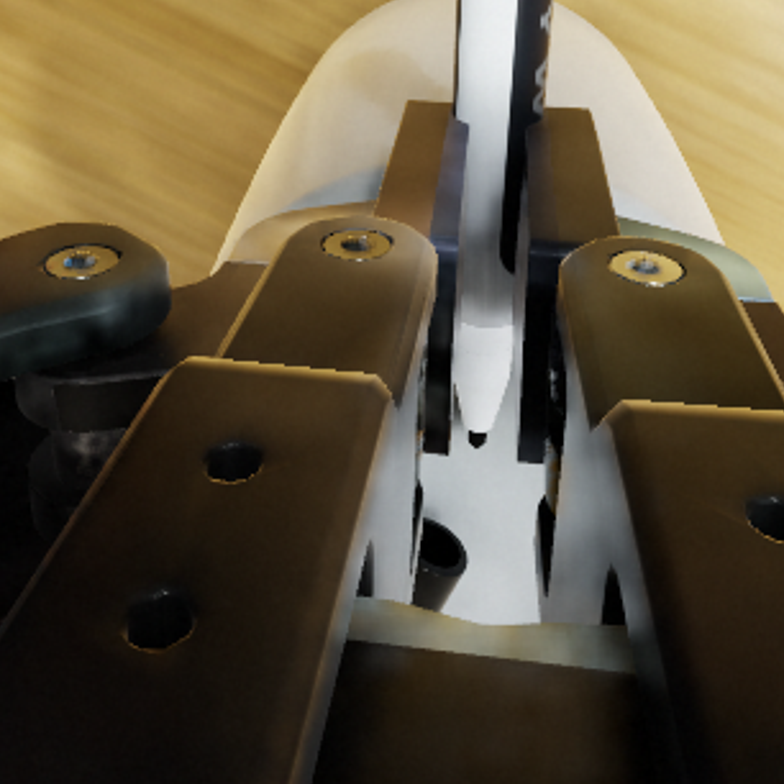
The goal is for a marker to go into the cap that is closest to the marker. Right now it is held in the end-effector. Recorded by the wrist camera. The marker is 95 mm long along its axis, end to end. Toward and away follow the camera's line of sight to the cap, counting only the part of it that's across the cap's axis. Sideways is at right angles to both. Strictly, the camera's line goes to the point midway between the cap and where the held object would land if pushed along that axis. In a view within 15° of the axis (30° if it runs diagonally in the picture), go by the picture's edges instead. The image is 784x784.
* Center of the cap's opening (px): (434, 544)
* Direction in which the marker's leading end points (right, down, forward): [0.00, 0.92, 0.38]
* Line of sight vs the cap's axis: 54°
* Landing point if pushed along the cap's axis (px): (433, 525)
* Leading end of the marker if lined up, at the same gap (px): (477, 467)
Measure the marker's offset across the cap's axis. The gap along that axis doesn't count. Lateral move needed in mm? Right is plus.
1.2 mm
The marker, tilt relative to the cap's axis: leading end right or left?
Right
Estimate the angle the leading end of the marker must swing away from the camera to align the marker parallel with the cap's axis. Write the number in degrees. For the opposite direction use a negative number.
-11
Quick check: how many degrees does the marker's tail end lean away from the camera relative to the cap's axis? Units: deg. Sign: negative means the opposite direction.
-11
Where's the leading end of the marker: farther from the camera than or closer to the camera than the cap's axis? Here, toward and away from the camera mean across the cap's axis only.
Farther
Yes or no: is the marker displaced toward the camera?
No
